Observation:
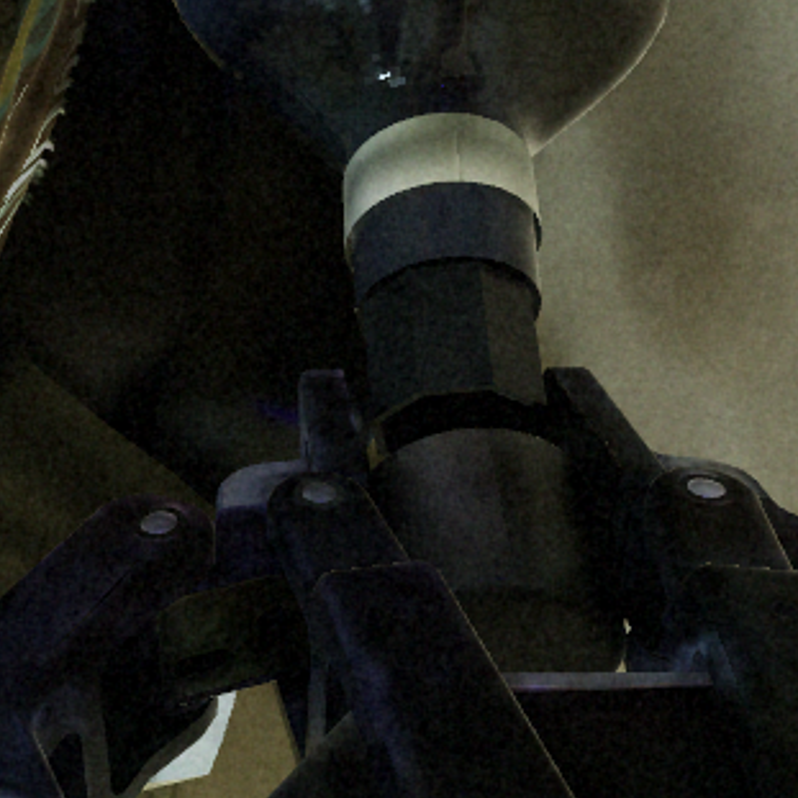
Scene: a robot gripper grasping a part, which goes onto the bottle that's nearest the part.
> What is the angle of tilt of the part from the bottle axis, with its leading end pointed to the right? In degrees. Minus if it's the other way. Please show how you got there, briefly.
Leading end at [466, 506]
20 mm back along its center line: [489, 627]
If it were straight, that would be at [480, 645]
The difference has a component of 10.6 px to the right
At about 7.92 px/mm, that's 10.6 / 7.92 = 1.3 mm
Its back end leans asin(1.3 / 20) = 4° that way, so its leading end points to the left
Final answer: -4
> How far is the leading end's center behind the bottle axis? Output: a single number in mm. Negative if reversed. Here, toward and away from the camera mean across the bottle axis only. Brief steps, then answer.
Leading end at [466, 506], bottle at [459, 431]
Gap along the axis ≈ 12.6 mm
Pushed straight on, it lands at [459, 428]
Its miss has a component of 3.2 px toward the viewer
Scale that way ≈ 3.26 px/mm
Offset = 3.2 / 3.26 = 1.0 mm
Final answer: -1.0
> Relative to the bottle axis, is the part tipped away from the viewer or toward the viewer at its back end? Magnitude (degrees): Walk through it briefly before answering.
If it were straight, the part would be seen about 65° from end-on
It's seen about 51° from end-on
Its back end leans 65 - 51 = 14° toward the viewer, so its leading end points away from the viewer
Final answer: Toward, 14°
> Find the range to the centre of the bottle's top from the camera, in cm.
16.3 cm
